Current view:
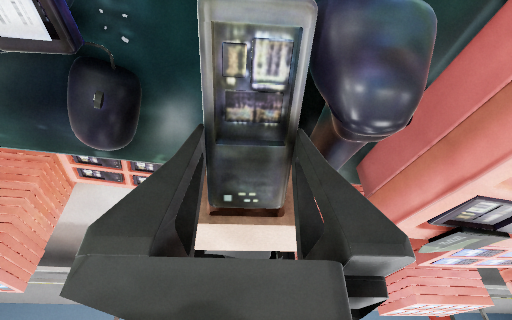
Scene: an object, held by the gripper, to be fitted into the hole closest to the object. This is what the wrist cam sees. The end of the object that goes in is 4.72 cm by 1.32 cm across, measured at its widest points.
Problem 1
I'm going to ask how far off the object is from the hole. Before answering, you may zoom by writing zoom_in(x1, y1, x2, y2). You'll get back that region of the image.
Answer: zoom_in(80, 0, 370, 290)
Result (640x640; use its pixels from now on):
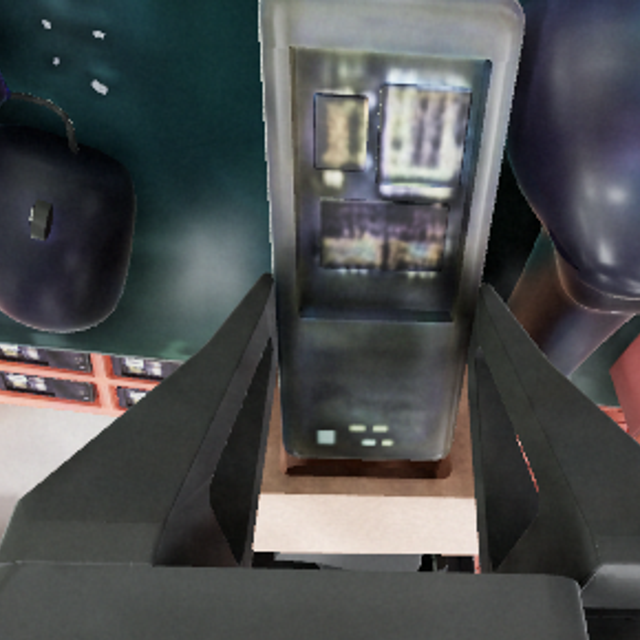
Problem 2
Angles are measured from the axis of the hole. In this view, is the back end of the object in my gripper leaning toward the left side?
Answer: Yes
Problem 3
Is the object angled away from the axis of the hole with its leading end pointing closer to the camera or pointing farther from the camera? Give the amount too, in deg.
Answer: 17 degrees closer
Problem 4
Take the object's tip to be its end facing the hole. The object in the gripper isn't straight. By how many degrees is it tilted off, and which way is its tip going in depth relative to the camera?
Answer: 17°, tip toward the camera
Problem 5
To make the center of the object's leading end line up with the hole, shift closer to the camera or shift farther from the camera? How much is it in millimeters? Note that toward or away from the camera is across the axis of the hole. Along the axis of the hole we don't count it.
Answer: 0 mm
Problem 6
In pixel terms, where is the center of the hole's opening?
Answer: [366, 453]
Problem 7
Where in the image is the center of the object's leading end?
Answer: [367, 447]
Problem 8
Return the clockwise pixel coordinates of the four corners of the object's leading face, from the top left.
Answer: [291, 431], [440, 434], [446, 463], [287, 461]
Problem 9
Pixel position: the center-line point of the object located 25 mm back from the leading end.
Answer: [371, 377]
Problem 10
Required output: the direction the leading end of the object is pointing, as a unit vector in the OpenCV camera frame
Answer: [-0.06, 0.82, 0.56]
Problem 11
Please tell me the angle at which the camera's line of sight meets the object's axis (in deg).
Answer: 46
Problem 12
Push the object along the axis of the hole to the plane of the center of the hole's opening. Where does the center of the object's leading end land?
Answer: [366, 453]
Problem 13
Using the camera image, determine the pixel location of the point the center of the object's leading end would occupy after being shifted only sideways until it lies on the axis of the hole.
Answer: [367, 447]
